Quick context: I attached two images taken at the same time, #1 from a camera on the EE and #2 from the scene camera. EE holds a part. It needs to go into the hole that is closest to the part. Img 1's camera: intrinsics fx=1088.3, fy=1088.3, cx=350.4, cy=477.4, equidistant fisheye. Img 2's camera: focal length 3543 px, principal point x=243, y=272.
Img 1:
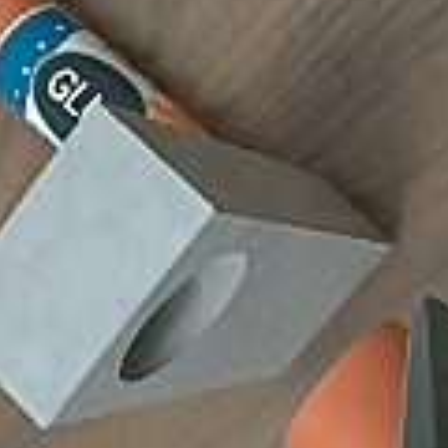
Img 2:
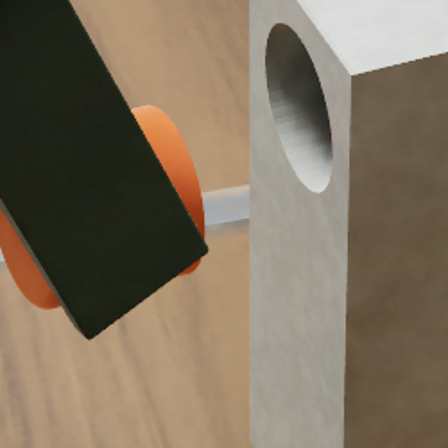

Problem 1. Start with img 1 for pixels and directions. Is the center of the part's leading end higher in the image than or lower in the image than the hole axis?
higher
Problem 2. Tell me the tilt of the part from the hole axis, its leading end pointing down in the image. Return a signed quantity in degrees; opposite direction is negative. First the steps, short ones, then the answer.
Leading end at x=341, y=386
10 mm back along its center line: x=389, y=427
If it were straight, that would be at x=387, y=430
The difference has a component of 3.5 px up in the image
At about 6.45 px/mm, that's 3.5 / 6.45 = 0.5 mm
Its rear end leans asin(0.5 / 10) = 3° that way, so its leading end points down in the image
So: +3
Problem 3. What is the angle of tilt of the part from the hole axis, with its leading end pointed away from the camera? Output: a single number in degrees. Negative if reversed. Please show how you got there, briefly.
If it were straight, the part would be seen about 82° from end-on
It's seen about 78° from end-on
Its rear end leans 82 - 78 = 4° towards the camera, so its leading end points away from the camera
So: +4
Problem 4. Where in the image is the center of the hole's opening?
x=184, y=318
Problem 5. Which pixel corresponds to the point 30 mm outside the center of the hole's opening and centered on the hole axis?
x=317, y=447
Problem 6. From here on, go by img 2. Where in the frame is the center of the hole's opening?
x=298, y=107
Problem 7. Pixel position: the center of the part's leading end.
x=167, y=189
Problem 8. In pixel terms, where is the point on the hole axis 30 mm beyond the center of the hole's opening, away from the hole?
x=124, y=150
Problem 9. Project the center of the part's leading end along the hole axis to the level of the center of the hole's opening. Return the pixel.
x=320, y=151
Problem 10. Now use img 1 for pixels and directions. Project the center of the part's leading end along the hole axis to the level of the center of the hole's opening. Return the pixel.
x=224, y=275
